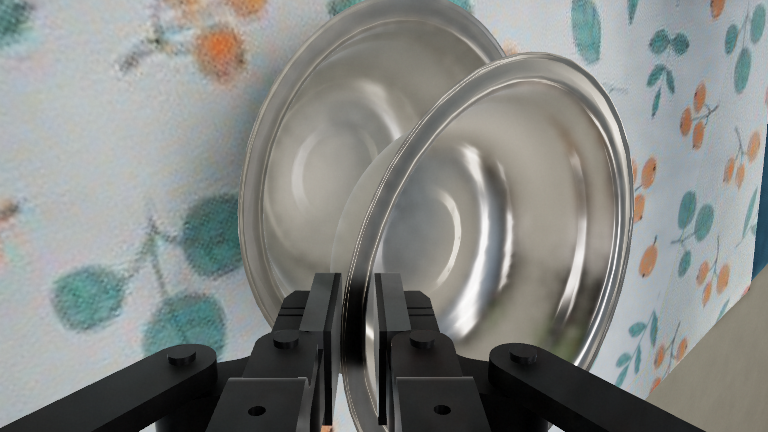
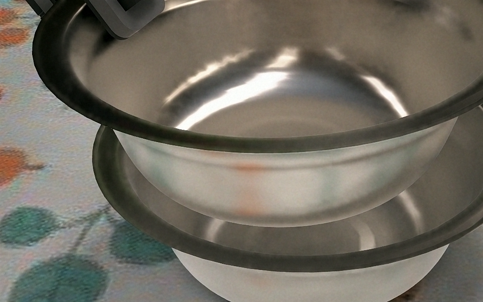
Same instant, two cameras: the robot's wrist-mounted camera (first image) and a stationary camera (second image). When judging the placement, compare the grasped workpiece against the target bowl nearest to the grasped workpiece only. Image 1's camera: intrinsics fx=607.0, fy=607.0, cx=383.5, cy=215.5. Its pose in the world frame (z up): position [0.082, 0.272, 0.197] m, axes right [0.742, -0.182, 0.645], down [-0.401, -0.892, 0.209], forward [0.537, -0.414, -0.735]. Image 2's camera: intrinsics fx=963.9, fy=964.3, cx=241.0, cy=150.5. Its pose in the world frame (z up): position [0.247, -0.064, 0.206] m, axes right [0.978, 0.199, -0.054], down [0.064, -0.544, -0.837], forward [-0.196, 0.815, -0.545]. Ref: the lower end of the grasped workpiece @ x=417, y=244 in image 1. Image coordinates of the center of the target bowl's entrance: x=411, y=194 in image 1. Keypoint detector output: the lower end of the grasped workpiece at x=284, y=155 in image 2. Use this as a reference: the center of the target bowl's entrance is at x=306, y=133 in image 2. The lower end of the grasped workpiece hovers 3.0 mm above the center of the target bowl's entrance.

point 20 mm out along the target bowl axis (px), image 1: x=453, y=205
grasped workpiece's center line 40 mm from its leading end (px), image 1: x=506, y=276
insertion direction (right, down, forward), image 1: [-0.64, -0.21, 0.74]
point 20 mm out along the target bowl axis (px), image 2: x=305, y=77
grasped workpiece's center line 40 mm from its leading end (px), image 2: x=280, y=33
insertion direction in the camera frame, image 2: [0.05, 0.84, 0.54]
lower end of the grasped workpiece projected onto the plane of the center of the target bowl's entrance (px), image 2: x=284, y=163
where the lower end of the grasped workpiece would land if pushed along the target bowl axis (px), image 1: x=411, y=242
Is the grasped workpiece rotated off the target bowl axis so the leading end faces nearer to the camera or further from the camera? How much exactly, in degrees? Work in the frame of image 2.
0 degrees
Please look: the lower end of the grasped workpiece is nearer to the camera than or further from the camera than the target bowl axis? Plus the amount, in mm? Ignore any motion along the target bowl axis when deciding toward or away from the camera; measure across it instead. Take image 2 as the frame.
nearer, 17 mm
